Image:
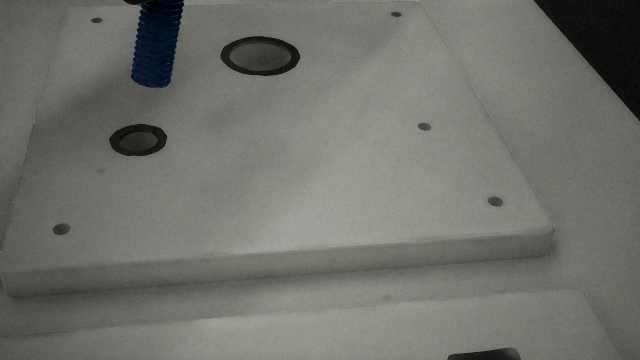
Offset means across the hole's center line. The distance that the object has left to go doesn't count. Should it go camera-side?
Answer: No.

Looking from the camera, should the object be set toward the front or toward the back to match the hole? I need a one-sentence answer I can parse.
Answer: It should be set toward the back.

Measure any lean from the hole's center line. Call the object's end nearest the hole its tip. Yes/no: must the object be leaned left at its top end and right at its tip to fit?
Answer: yes

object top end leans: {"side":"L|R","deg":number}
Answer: {"side":"R","deg":14}

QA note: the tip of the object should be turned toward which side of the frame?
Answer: Right

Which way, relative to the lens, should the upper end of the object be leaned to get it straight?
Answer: Toward the lens

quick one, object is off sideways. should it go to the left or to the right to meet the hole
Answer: to the left
